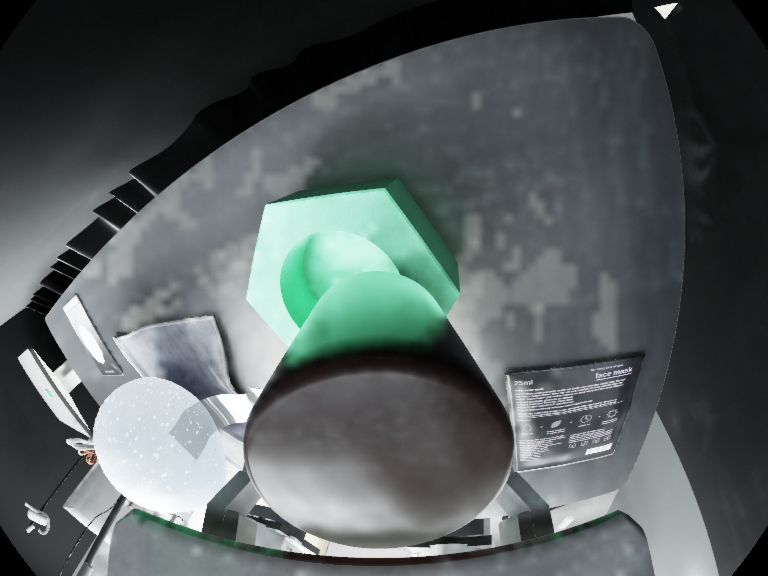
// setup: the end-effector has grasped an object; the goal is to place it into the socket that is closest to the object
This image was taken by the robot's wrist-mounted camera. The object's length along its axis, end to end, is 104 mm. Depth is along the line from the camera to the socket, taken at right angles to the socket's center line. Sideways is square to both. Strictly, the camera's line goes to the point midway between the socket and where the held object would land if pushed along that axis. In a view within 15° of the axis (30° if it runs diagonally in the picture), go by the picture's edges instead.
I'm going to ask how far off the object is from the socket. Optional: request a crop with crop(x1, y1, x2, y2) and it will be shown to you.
crop(130, 120, 540, 530)
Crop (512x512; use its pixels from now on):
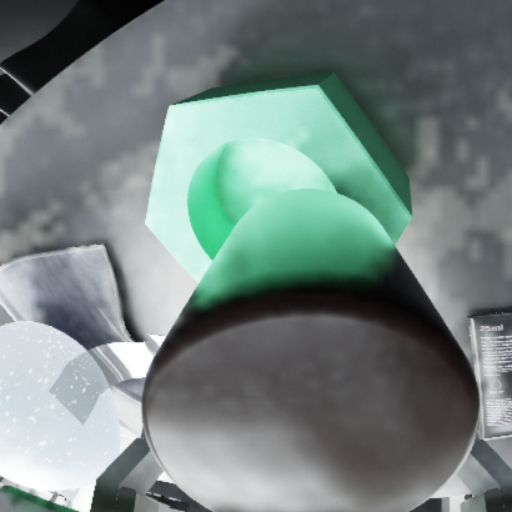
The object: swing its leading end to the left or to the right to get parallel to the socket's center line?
Right
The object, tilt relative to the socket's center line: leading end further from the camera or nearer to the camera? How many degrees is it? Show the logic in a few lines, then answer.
Leading end at [309, 278]
50 mm back along its center line: [309, 336]
If it were straight, that would be at [281, 359]
The difference has a component of 27.4 px nearer to the camera
At about 1.87 px/mm, that's 27.4 / 1.87 = 14.7 mm
Its tail end leans asin(14.7 / 50) = 17° that way, so its leading end points further from the camera
Answer: Further, 17°
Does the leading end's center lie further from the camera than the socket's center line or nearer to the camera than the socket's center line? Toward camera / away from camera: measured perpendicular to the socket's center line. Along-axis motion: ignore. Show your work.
Leading end at [309, 278], socket at [261, 221]
Gap along the axis ≈ 20.8 mm
Pushed straight in, it lands at [317, 254]
Its miss has a component of 5.4 px further from the camera
Scale that way ≈ 1.65 px/mm
Offset = 5.4 / 1.65 = 3.3 mm
Answer: Further
